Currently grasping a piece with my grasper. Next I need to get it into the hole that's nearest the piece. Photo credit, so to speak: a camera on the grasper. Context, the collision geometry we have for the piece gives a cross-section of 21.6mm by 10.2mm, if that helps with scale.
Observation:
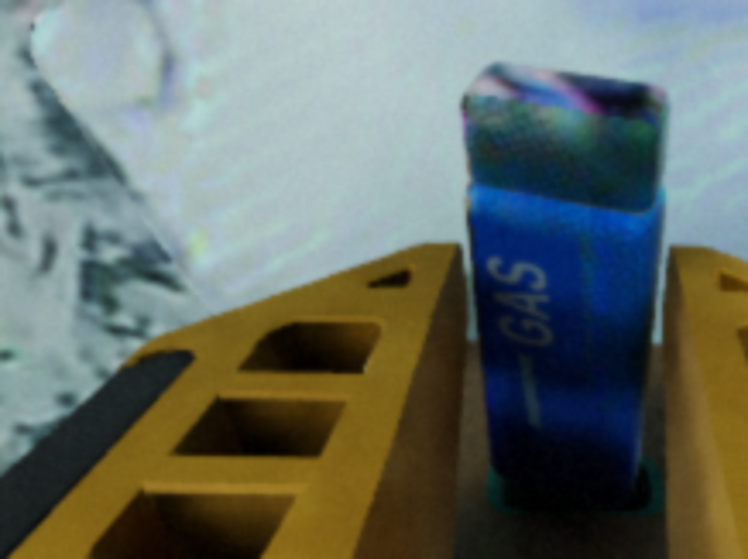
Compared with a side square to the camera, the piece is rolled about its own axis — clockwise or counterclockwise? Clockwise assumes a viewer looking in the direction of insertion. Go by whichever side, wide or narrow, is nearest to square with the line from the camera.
Clockwise
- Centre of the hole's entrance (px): x=575, y=482
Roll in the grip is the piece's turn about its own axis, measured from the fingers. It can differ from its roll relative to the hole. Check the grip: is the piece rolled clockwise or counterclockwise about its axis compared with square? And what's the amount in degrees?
Clockwise, 15 deg
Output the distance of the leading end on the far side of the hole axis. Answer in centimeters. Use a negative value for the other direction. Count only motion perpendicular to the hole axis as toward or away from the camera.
0.02
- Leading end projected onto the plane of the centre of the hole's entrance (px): x=564, y=480
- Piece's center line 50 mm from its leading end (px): x=565, y=217
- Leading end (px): x=564, y=470
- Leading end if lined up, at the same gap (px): x=575, y=472
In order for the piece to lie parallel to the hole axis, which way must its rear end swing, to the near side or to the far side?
Far side
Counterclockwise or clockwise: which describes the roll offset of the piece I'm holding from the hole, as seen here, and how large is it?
Clockwise, 18°.
